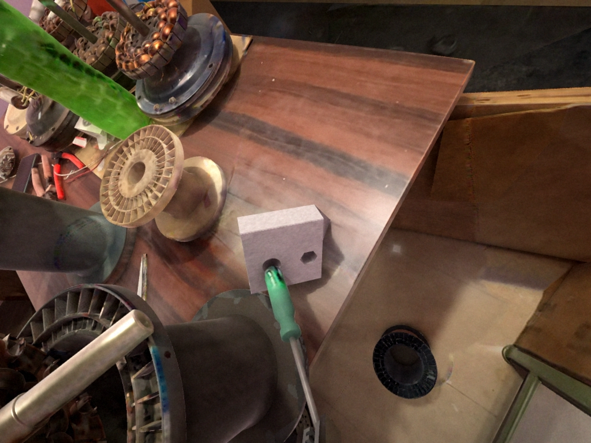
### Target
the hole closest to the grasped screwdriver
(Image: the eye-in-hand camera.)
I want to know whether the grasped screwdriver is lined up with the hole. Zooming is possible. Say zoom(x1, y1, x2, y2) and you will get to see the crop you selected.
zoom(230, 240, 330, 340)
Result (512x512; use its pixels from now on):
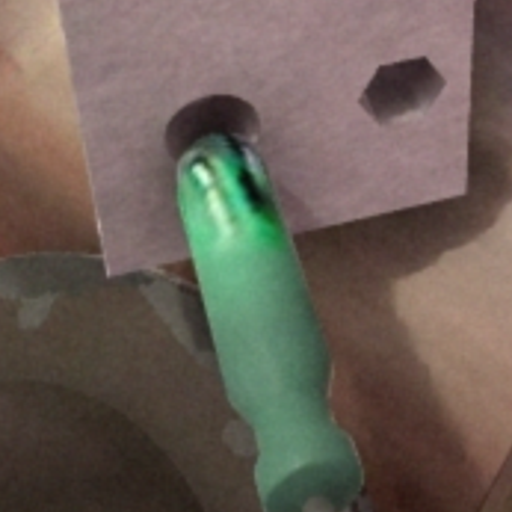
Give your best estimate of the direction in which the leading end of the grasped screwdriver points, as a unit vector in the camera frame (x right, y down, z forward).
[-0.28, -0.52, 0.81]
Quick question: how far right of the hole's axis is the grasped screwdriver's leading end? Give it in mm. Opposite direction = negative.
-0.6
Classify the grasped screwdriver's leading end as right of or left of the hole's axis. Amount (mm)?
Left, 0.6 mm
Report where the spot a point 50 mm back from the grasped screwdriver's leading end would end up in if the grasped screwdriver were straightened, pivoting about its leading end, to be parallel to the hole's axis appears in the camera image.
(284, 400)
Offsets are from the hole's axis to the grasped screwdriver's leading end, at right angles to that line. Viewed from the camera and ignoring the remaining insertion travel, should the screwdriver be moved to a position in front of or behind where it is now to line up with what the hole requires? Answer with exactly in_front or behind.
in_front
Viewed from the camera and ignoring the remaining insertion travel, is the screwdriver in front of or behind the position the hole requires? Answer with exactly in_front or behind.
behind
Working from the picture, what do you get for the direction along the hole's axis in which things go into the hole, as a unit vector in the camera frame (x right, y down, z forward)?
[-0.27, -0.54, 0.80]
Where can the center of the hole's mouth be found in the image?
(212, 132)
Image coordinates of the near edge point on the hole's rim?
(202, 97)
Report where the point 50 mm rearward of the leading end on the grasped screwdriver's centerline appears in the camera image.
(287, 396)
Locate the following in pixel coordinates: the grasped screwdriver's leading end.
(215, 155)
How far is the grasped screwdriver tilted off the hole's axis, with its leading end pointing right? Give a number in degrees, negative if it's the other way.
-1
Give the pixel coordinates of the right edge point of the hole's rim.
(260, 117)
